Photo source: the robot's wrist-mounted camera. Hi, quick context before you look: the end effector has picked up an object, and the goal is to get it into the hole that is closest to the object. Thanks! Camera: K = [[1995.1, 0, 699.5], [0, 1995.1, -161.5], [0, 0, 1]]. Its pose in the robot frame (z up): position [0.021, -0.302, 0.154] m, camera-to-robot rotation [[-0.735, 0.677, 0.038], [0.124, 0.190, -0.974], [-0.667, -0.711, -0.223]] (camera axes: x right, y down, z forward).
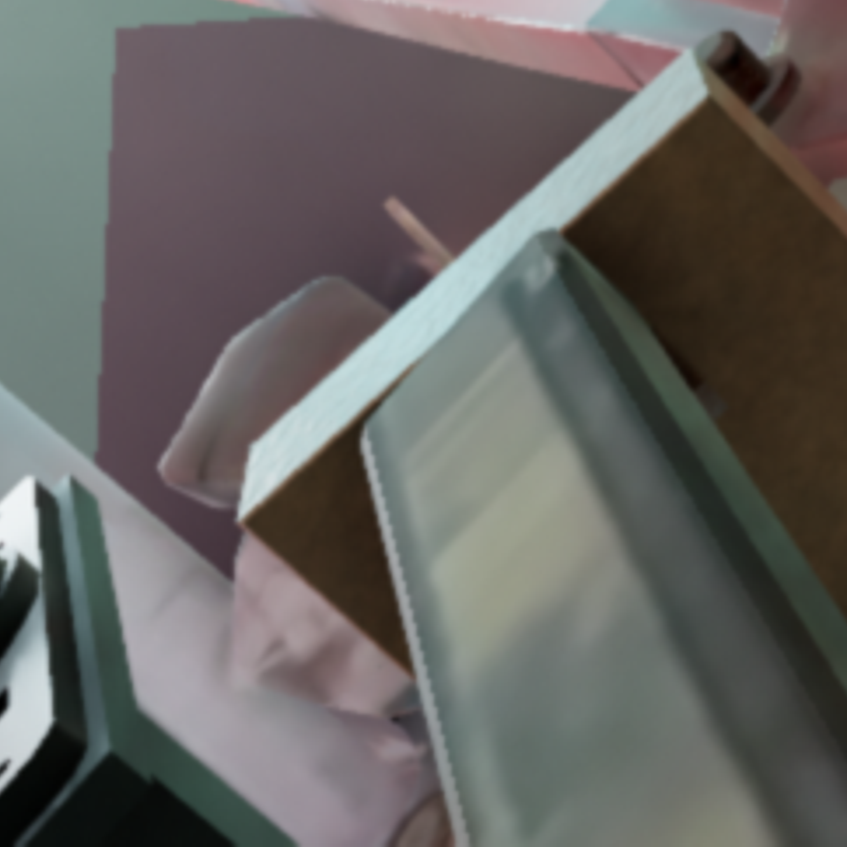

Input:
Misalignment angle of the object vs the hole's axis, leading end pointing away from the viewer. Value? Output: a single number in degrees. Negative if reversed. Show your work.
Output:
Leading end at (493, 368)
50 mm back along its center line: (602, 528)
If it were straight, that would be at (505, 587)
The difference has a component of 39.6 px toward the viewer
At about 8.89 px/mm, that's 39.6 / 8.89 = 4.5 mm
Its rear end leans asin(4.5 / 50) = 5° that way, so its leading end points away from the viewer
Final answer: 5
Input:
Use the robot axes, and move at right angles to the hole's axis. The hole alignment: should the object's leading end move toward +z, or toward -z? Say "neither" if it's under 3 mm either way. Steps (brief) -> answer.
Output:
Move to the right ≈ 7.5 mm, along [-0.78, 0.00, -0.63]
Move away from the viewer ≈ 15.6 mm, along [0.63, 0.00, -0.78]
z: 7.5 × -0.63 + 15.6 × -0.78 = -16.9 mm
Final answer: -z
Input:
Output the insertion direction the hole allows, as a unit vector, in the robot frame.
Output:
[0.00, -1.00, 0.00]
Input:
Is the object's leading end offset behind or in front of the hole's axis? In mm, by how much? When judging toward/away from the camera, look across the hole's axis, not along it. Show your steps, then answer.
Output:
Leading end at (493, 368), hole at (560, 456)
Gap along the axis ≈ 4.5 mm
Pushed straight in, it lands at (493, 352)
Its miss has a component of 111.0 px toward the viewer
Scale that way ≈ 7.14 px/mm
Offset = 111.0 / 7.14 = 15.5 mm
Final answer: in front, 15.5 mm
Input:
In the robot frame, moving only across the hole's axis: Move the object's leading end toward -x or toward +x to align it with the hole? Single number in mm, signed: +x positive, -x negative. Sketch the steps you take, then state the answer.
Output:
Move to the right ≈ 7.5 mm, along [-0.78, 0.00, -0.63]
Move away from the viewer ≈ 15.6 mm, along [0.63, 0.00, -0.78]
x: 7.5 × -0.78 + 15.6 × 0.63 = 4.0 mm
Final answer: 4.0
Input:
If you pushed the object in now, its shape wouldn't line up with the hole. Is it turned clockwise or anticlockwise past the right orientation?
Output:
It's turned anticlockwise past it.
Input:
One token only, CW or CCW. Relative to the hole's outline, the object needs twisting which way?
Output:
CW
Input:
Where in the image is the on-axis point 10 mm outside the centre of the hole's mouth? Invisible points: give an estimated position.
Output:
(564, 495)
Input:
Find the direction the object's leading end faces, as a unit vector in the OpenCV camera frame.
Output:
[-0.32, -0.08, 0.94]
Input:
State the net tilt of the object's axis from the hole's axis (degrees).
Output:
13°
